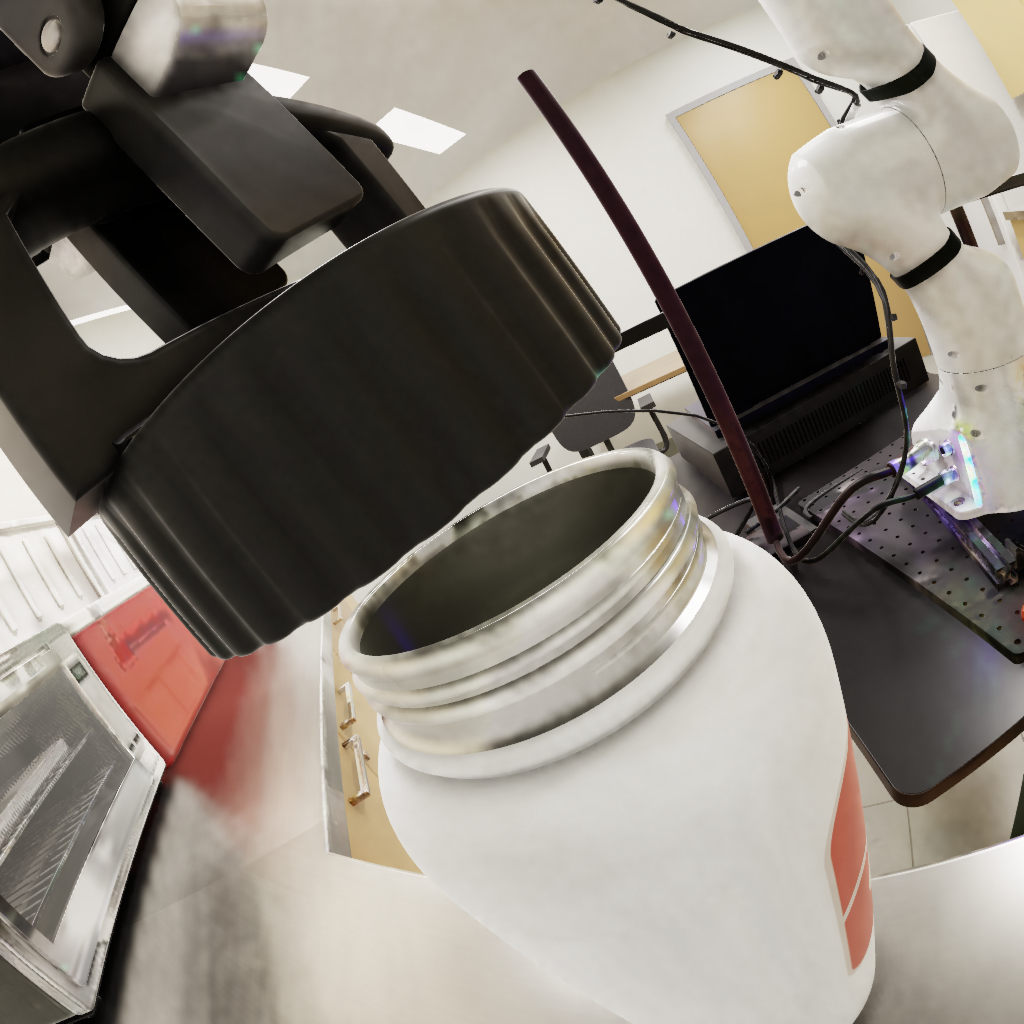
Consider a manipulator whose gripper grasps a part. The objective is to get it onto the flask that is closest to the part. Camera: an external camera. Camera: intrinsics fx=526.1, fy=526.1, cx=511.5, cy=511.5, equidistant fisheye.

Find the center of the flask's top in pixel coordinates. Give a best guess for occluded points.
(493, 540)
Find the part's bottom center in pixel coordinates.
(403, 478)
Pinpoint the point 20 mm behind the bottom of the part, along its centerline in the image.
(314, 360)
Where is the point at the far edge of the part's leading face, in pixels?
(393, 449)
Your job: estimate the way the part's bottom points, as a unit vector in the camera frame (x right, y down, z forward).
[0.55, 0.76, 0.34]
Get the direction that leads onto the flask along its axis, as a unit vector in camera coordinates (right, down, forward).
[0.49, 0.84, 0.23]
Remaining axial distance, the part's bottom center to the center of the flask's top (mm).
17.3 mm
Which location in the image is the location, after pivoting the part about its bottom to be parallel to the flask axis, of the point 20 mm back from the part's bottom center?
(329, 353)
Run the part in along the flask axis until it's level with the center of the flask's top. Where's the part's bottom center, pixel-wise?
(467, 581)
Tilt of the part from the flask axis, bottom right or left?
right
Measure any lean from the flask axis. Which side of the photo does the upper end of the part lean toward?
The left.
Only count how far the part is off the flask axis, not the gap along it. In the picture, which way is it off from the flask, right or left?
left
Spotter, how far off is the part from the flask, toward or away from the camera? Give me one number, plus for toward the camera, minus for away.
+11.9 mm
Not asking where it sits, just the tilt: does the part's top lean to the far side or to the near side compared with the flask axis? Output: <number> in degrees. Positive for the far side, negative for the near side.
-5.9
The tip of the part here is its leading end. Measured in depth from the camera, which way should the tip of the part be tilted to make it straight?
Toward the camera
